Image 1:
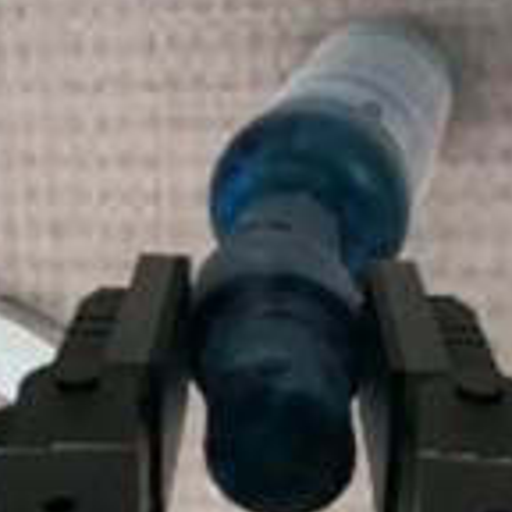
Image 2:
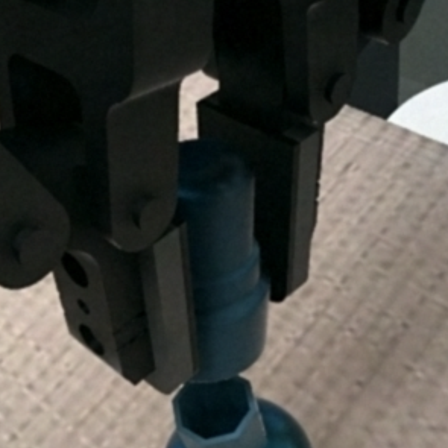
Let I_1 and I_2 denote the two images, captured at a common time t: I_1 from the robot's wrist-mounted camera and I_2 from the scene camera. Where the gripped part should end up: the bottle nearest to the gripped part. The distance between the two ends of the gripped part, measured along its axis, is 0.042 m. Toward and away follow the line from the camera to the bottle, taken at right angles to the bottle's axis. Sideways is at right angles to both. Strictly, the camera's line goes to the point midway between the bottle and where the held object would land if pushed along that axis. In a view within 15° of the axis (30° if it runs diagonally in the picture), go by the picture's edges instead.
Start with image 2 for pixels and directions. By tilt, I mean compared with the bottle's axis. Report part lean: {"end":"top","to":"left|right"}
{"end":"top","to":"right"}
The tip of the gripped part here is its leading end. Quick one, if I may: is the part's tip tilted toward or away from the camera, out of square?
Toward
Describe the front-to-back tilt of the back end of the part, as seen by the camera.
Leaning away from the camera
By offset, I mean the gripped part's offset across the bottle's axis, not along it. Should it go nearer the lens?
Yes
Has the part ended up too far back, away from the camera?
Yes
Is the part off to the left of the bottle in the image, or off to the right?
It's off to the right.
